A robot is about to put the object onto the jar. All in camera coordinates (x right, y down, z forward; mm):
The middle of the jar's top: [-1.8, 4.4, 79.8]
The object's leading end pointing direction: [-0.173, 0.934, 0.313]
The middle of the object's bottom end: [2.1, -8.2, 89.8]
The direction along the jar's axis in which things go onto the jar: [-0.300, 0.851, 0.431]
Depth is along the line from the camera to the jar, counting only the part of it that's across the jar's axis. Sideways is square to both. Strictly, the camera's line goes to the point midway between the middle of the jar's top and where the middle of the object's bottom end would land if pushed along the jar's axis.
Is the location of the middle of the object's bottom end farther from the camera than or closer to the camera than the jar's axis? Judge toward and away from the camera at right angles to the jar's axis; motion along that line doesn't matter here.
farther

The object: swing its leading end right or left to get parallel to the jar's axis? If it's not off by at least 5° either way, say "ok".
left

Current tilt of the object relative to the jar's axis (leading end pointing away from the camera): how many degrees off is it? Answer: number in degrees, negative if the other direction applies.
-7
